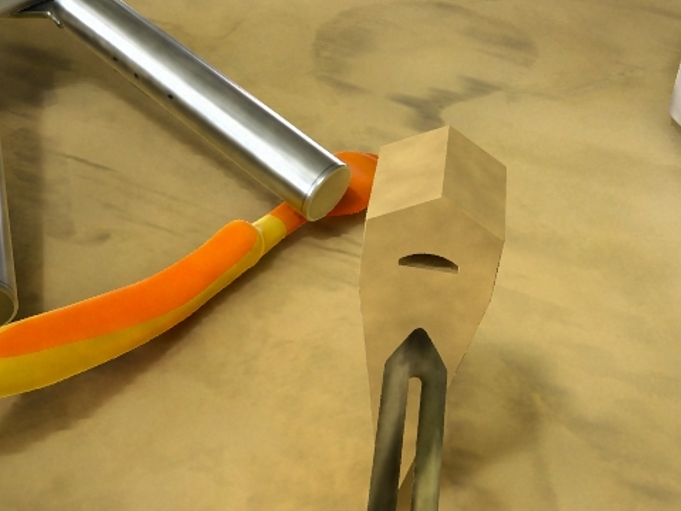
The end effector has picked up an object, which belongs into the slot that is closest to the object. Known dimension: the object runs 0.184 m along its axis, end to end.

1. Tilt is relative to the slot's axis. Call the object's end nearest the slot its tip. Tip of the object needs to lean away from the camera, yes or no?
Yes
